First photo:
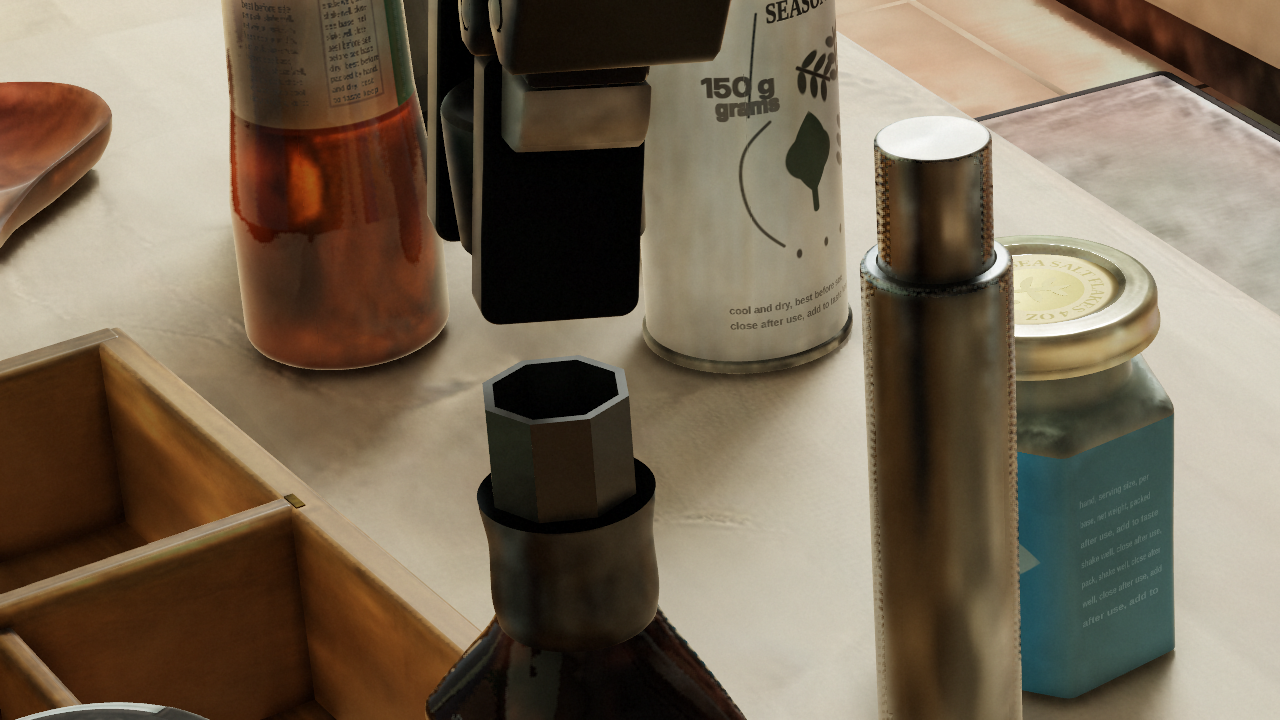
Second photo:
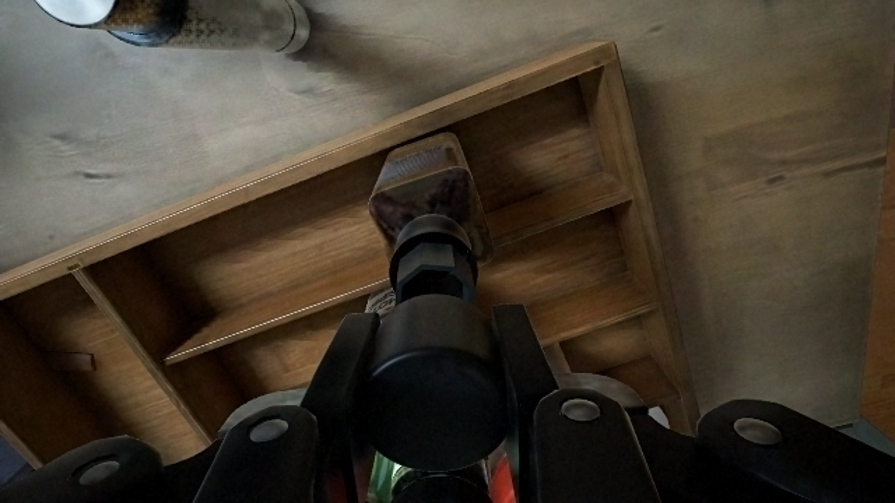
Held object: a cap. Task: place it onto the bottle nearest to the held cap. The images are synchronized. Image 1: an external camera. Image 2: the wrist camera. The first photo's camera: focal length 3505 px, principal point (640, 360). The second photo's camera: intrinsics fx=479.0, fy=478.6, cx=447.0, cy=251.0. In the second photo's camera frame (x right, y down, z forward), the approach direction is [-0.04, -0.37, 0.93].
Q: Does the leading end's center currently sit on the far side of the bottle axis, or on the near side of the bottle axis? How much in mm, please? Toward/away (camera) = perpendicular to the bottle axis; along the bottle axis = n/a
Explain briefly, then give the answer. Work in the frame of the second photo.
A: The second photo: leading end at (435, 348), bottle at (434, 301)
The first photo: leading end at (552, 230), bottle at (554, 389)
Let g be the gap along the axis, d the offset away from the second photo's camera, and s the offset to the right in the second photo
s ≈ 0.0 mm
In the second photo it looks 10.0 mm out along the axis: 0.47 g + 0.88 d = 10.0
In the first photo it looks 21.9 mm out along the axis: 0.89 g - 0.06 d - 0.45 s = 21.9
Solving: g = 24.5 mm, d = -1.7 mm
Answer: near side, 1.7 mm
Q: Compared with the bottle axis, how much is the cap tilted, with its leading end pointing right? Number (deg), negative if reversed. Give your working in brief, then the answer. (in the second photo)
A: Leading end at (435, 348)
20 mm back along its center line: (435, 414)
If it were straight, that would be at (437, 413)
The difference has a component of 2.4 px left
At about 5.81 px/mm, that's 2.4 / 5.81 = 0.4 mm
Its back end leans asin(0.4 / 20) = 1° that way, so its leading end points right
Answer: +1
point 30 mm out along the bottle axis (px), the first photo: (538, 195)
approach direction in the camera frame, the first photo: [0.07, 0.89, 0.44]
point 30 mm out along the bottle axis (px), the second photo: (436, 370)
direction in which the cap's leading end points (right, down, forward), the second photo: [-0.02, -0.37, 0.93]
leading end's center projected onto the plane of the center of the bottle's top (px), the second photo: (434, 295)
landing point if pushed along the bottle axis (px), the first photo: (565, 387)
